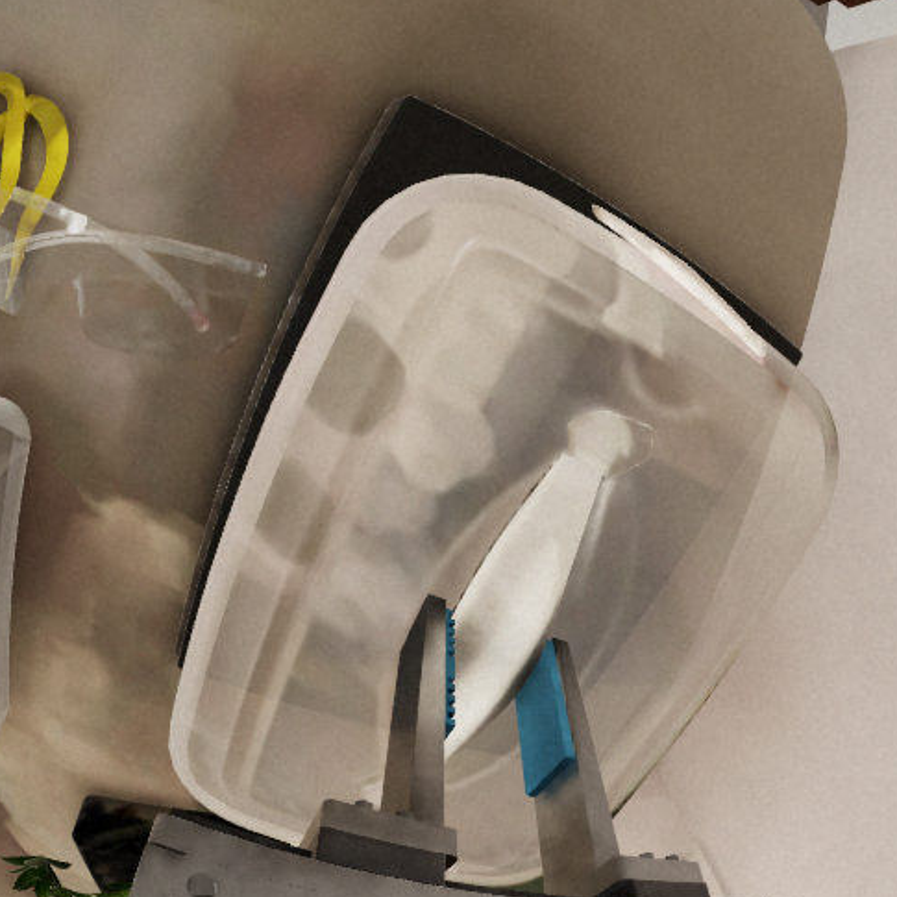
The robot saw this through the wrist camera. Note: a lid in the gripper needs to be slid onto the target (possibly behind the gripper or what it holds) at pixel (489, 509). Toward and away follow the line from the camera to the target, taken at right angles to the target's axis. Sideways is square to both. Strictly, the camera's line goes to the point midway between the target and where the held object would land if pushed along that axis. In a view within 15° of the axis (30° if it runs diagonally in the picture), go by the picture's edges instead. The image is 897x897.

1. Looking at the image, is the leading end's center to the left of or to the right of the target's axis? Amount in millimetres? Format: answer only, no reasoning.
left, 15.3 mm
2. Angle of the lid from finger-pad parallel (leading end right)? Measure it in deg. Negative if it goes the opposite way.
0
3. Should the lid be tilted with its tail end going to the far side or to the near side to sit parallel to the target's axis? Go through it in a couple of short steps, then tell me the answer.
If it were straight, the lid would be seen about 38° from end-on
It's seen about 31° from end-on
Its tail end leans 38 - 31 = 7° to the near side, so its leading end points to the far side
So: far side
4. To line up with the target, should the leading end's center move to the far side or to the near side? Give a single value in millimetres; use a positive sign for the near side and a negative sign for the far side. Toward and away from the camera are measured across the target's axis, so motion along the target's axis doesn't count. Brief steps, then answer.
Leading end at (493, 626), target at (489, 509)
Gap along the axis ≈ 61.2 mm
Pushed straight on, it lands at (464, 543)
Its miss has a component of 20.8 px to the far side
Scale that way ≈ 2.09 px/mm
Offset = 20.8 / 2.09 = 10.0 mm
So: +10.0
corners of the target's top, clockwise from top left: (407, 92), (806, 354), (536, 764), (175, 669)
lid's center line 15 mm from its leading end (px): (501, 649)
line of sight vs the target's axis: 27°
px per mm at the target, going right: 2.4
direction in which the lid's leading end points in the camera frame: [-0.13, -0.36, 0.93]
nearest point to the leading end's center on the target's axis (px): (527, 586)
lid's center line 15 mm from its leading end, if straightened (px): (503, 653)
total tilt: 7°
